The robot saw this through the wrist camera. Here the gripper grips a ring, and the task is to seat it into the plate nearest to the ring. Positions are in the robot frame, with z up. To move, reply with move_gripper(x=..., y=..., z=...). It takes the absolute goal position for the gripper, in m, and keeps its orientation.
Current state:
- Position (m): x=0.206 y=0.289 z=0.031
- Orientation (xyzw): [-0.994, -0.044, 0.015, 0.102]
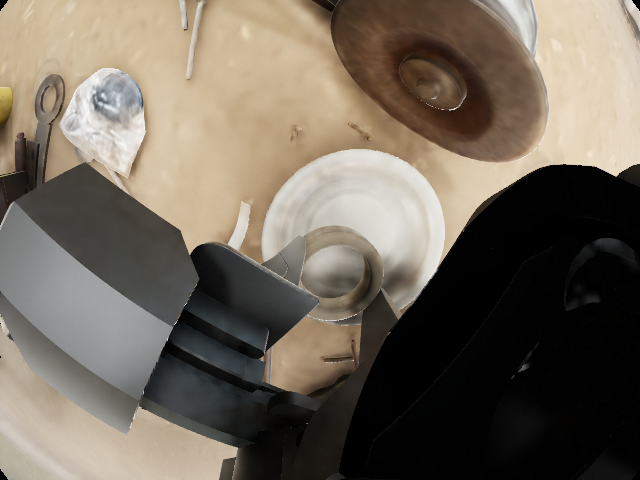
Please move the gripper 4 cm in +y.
move_gripper(x=0.206, y=0.329, z=0.031)
